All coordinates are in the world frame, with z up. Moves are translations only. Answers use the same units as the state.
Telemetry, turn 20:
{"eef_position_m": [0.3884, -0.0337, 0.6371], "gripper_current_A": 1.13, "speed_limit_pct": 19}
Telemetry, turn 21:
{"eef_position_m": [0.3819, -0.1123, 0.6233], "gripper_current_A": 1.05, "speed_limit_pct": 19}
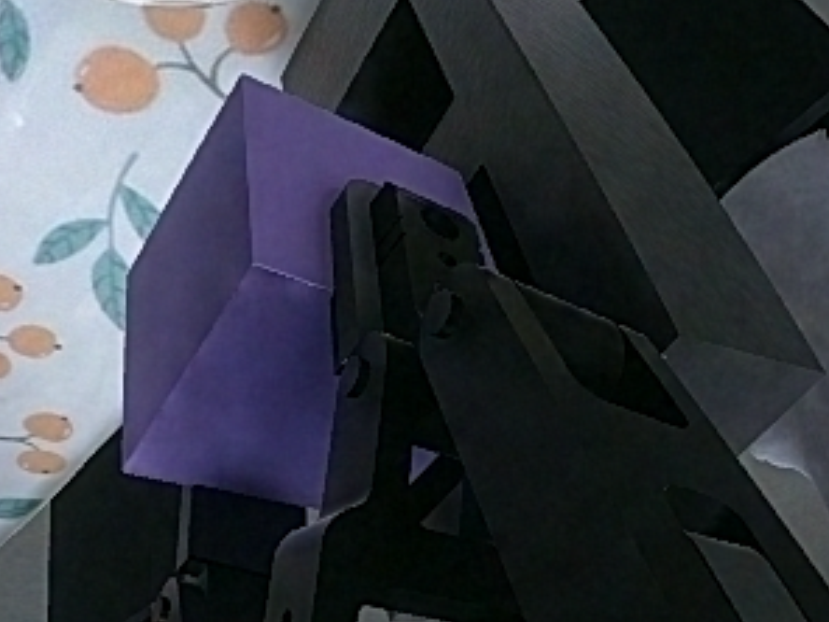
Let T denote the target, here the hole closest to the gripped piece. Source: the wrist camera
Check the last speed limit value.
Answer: 19%
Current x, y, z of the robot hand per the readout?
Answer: [0.3819, -0.1123, 0.6233]
